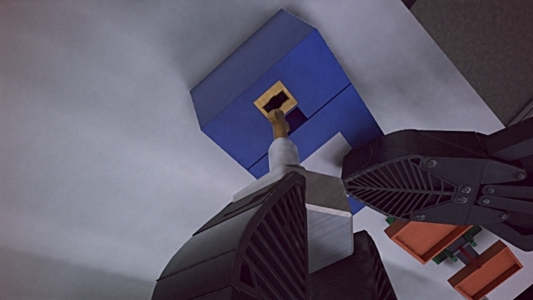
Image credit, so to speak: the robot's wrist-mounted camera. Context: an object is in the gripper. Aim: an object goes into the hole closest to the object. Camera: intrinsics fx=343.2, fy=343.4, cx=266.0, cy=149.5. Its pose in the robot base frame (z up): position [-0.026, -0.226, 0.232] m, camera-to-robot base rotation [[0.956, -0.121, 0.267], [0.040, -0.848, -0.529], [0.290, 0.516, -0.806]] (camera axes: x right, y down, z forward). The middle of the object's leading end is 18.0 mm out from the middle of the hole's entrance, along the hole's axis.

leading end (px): (277, 111)
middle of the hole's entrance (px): (276, 102)
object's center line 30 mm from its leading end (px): (283, 153)
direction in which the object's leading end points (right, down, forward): [-0.05, -0.65, 0.76]
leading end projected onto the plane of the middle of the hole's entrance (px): (266, 96)
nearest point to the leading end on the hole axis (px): (287, 118)

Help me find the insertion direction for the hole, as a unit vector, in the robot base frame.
[0.00, 0.00, -1.00]

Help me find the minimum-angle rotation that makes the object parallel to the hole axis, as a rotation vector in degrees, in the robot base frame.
[-9, 13, 0]

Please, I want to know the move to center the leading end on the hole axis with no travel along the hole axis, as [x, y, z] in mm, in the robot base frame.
[5.6, -4.2, 0.0]

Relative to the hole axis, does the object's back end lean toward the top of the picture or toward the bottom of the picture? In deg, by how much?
down, 8 degrees

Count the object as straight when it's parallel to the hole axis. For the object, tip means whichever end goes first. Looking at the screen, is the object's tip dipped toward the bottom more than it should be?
No

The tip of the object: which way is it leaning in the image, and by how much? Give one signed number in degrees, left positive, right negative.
-14°

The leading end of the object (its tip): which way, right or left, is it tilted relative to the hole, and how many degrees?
Right, 14°

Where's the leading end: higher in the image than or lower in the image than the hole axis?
higher

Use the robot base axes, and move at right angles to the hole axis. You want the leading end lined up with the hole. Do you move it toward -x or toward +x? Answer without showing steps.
+x

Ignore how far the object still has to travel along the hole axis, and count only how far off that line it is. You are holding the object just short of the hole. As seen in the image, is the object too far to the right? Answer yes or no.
No

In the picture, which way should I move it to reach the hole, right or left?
right
